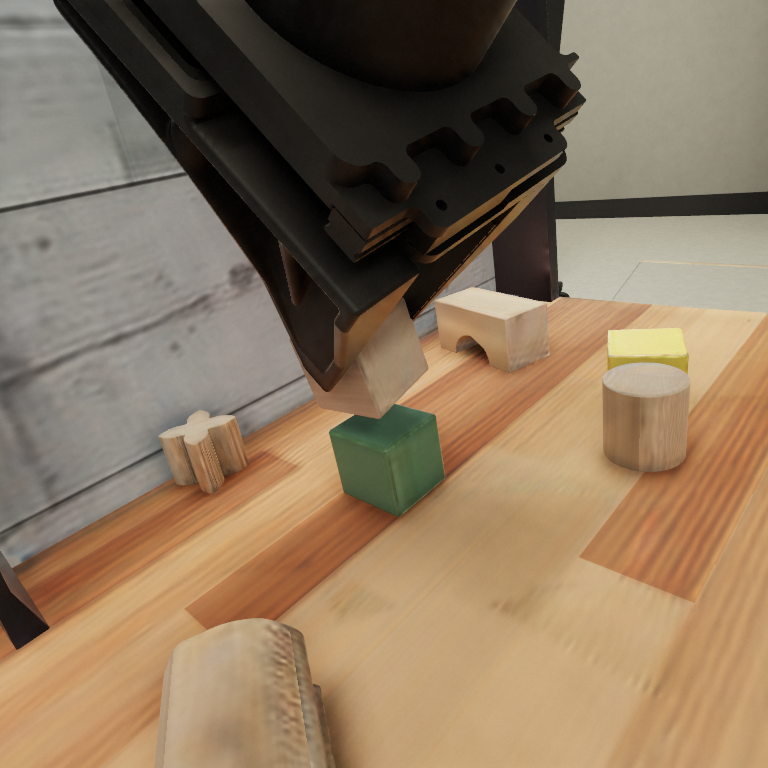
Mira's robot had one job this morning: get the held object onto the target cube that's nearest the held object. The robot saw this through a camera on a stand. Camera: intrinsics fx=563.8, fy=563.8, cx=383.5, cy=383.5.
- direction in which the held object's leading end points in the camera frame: [0.30, 0.82, 0.48]
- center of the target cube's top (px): (381, 421)
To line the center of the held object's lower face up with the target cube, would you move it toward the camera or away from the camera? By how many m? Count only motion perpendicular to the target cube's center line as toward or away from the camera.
0.0003 m toward
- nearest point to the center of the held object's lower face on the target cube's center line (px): (375, 389)
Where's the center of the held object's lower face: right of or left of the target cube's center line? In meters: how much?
0.0003 m left
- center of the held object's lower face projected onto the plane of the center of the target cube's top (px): (380, 421)
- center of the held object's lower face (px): (374, 389)
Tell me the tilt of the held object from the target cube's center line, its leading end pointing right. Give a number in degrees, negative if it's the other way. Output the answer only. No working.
8
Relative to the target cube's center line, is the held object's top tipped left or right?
left
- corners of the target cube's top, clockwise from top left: (326, 430), (379, 397), (437, 413), (384, 450)
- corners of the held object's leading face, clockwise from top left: (319, 408), (368, 363), (430, 370), (381, 420)
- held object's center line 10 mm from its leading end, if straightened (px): (369, 363)
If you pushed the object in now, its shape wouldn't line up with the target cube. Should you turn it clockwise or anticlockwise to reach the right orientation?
Turn it clockwise.
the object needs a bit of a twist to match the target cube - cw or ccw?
cw
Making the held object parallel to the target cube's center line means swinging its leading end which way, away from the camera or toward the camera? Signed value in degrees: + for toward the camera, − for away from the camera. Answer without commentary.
5
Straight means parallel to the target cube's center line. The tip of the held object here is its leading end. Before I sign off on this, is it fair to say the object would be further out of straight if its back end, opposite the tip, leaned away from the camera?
No
